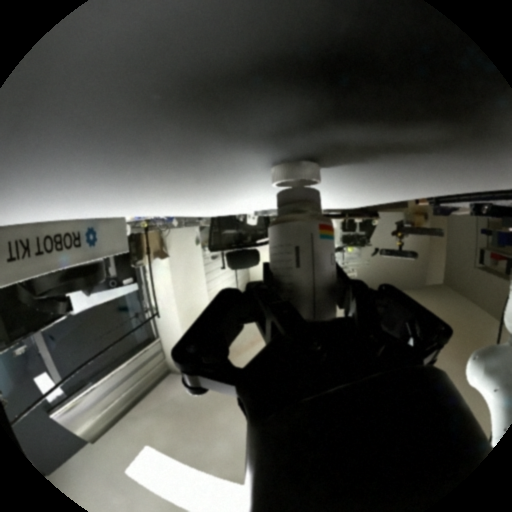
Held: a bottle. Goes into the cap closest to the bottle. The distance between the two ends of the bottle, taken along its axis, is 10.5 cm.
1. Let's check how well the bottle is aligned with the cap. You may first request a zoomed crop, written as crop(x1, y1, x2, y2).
crop(210, 150, 400, 340)
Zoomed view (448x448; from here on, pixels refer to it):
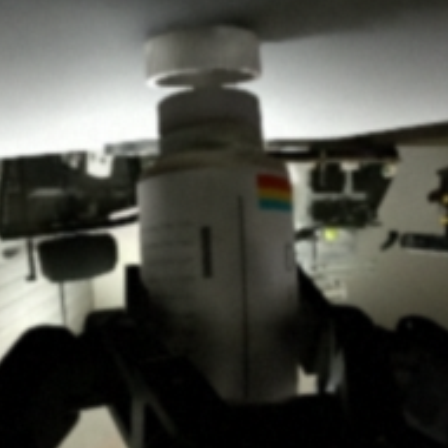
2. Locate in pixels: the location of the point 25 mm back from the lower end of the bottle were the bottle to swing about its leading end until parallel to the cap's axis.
(213, 179)
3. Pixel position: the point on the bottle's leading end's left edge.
(157, 109)
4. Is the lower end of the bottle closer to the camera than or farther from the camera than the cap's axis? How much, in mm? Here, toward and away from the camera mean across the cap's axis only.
Can't tell exactly from this view: somewhere between 7.0 mm closer and 14.0 mm farther. I'd look again from closer, or from another side.
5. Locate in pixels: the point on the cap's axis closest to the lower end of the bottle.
(206, 106)
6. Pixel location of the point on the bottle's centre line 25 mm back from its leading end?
(213, 178)
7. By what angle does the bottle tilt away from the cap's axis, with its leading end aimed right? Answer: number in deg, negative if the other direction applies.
-1
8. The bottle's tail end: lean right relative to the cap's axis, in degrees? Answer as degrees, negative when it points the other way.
+1
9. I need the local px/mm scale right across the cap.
2.9
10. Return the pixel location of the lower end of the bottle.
(208, 105)
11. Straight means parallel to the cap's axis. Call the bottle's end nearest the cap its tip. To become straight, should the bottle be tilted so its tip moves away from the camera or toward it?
It should be tilted so its tip moves toward the camera.
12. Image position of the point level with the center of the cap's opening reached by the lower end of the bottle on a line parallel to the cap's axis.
(206, 78)
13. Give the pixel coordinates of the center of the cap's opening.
(204, 80)
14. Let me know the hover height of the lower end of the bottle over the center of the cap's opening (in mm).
9.3
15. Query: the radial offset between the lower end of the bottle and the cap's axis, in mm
3.1
